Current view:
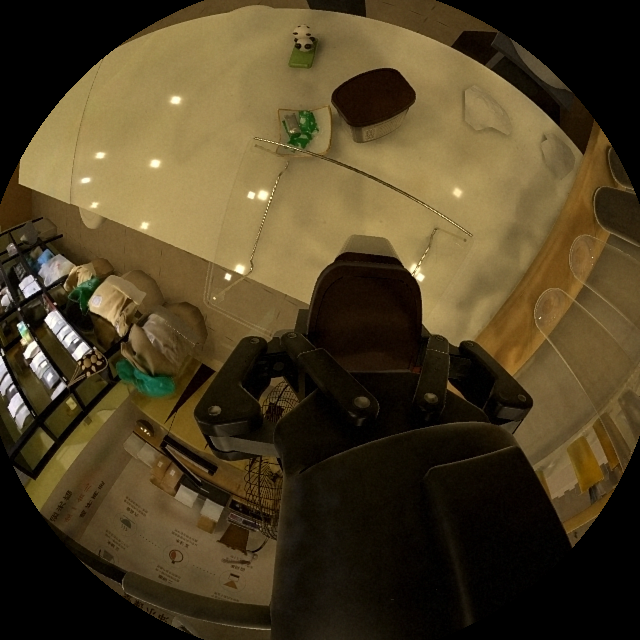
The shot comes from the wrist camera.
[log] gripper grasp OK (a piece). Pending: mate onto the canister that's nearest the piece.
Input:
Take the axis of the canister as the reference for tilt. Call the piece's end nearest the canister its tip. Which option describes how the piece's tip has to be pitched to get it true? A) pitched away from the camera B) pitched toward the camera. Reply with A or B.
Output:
B
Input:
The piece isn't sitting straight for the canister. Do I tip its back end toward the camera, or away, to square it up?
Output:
Away
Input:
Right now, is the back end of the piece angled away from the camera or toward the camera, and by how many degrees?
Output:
Toward the camera, 10 degrees
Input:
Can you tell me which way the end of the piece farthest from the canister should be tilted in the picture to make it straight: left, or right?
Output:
Left
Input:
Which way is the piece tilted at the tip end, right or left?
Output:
Left
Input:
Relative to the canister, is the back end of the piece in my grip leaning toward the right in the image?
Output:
Yes
